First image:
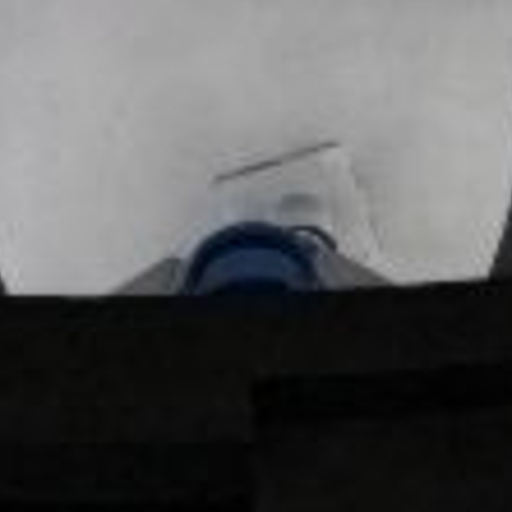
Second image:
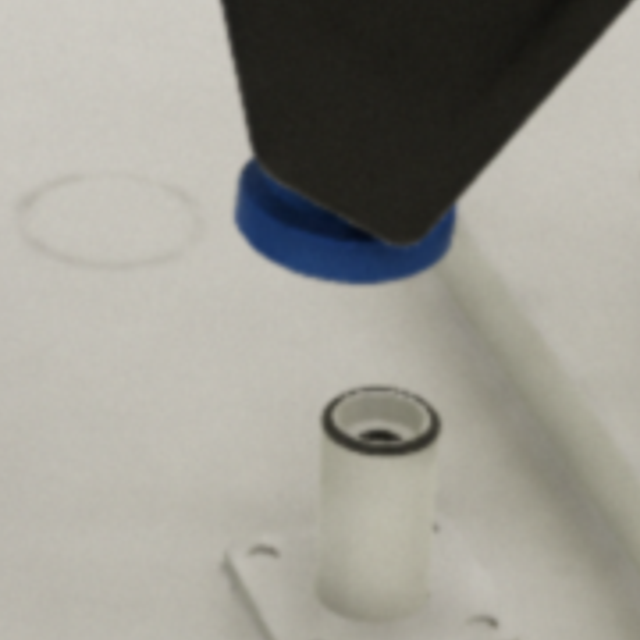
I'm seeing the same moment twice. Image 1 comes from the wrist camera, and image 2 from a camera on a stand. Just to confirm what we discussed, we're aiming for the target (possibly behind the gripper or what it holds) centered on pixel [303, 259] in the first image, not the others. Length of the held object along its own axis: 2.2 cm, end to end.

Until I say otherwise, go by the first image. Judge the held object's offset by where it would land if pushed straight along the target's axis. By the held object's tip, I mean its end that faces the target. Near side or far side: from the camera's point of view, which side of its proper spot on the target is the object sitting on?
Near side

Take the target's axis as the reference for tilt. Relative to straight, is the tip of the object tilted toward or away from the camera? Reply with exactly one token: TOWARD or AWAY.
TOWARD

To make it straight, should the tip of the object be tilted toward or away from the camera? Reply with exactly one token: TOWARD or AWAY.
AWAY

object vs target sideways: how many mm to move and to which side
5.8 mm, right

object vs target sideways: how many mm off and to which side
5.8 mm, left
